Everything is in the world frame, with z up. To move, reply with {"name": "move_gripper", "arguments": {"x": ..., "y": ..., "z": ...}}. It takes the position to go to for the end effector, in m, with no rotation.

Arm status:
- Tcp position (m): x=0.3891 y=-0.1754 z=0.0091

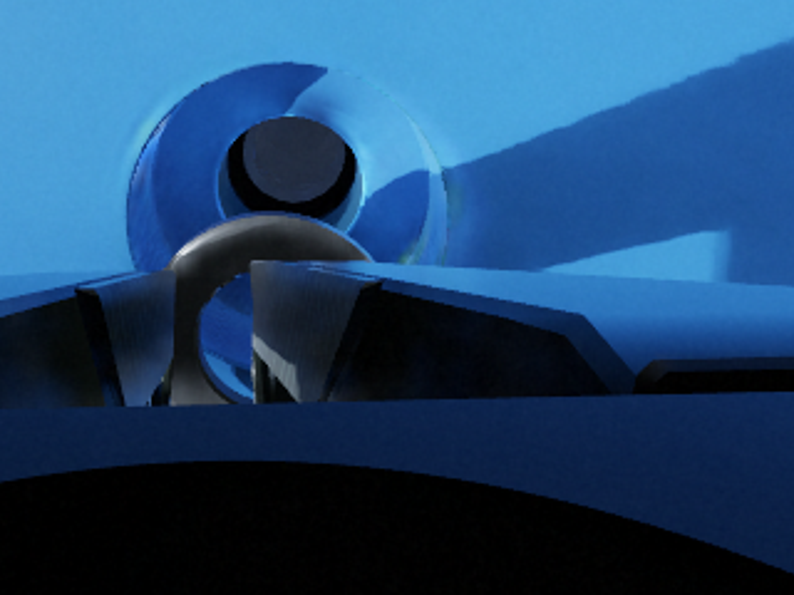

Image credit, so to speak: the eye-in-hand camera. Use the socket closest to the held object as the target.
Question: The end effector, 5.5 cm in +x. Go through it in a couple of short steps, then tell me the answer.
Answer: Now at x=0.3891 y=-0.1754 z=0.0091
Move by x=0.0550 y=0.0000 z=0.0000
x: 0.3891 + 0.0550 = 0.4441
y: -0.1754 + 0.0000 = -0.1754
z: 0.0091 + 0.0000 = 0.0091
Final answer: {"name": "move_gripper", "arguments": {"x": 0.4441, "y": -0.1754, "z": 0.0091}}
